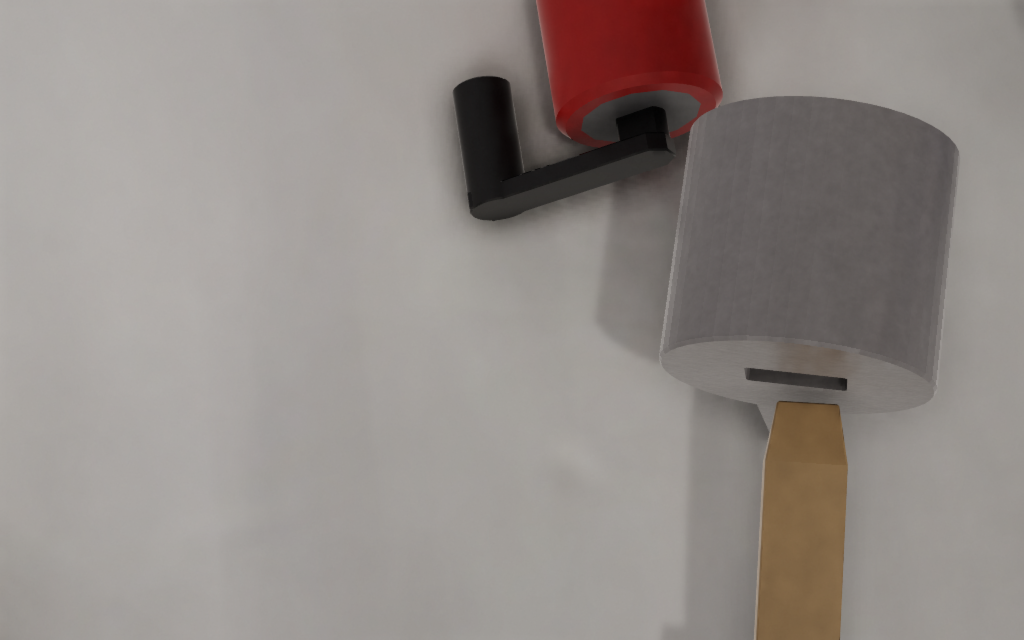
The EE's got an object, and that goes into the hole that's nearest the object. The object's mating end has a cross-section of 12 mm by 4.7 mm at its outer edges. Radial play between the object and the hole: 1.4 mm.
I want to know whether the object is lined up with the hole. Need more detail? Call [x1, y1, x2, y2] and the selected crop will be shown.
[560, 210, 990, 640]
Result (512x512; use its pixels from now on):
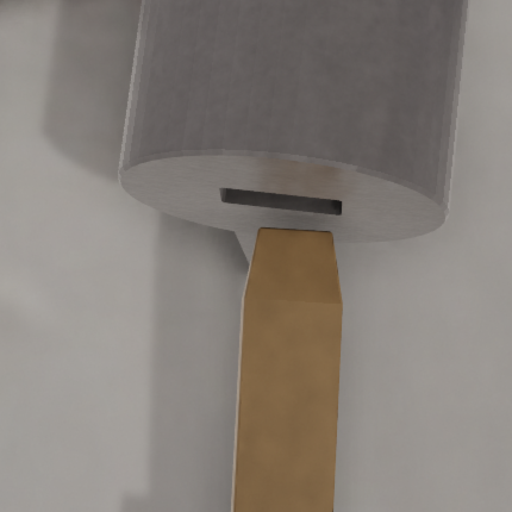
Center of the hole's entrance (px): (280, 201)
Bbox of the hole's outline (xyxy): [219, 187, 342, 215]
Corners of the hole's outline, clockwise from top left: (219, 187), (342, 200), (341, 215), (221, 202)
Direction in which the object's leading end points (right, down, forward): [0.07, -0.99, 0.13]
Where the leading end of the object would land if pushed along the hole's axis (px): (297, 212)
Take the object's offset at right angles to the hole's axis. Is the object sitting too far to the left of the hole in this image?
No
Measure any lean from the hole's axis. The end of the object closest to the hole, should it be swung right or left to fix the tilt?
It should be swung right.
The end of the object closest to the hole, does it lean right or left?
It leans left.
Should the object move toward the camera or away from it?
toward
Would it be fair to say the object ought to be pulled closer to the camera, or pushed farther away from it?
pulled
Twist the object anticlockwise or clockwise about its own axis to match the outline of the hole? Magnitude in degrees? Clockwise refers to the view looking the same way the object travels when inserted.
6° anticlockwise
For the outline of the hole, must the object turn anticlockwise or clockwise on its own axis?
Anticlockwise
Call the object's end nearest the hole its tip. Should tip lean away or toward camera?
away
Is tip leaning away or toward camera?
toward
